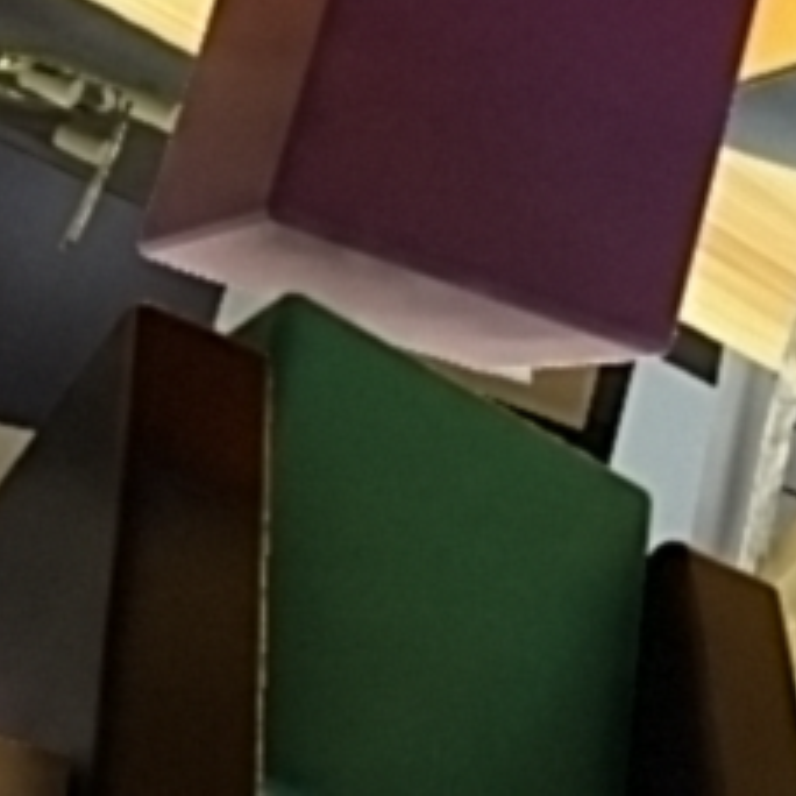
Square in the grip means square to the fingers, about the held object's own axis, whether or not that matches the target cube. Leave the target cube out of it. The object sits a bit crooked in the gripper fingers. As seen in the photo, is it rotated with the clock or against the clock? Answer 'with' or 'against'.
with

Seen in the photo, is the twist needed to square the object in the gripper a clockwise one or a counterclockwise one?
It's a counterclockwise twist.

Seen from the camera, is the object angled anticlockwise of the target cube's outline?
No

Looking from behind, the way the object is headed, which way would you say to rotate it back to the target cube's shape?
Counterclockwise.

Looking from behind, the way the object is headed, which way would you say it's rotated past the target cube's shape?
Clockwise.

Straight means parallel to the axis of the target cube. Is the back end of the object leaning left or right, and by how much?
Right, 4°

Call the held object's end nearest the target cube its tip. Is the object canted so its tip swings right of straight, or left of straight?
Left

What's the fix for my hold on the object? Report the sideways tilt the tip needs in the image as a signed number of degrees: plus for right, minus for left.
4°

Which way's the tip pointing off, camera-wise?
Away from the camera.

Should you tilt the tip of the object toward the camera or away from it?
toward

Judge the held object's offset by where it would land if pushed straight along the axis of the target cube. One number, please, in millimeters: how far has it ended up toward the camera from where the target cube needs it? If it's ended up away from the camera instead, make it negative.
+4 mm
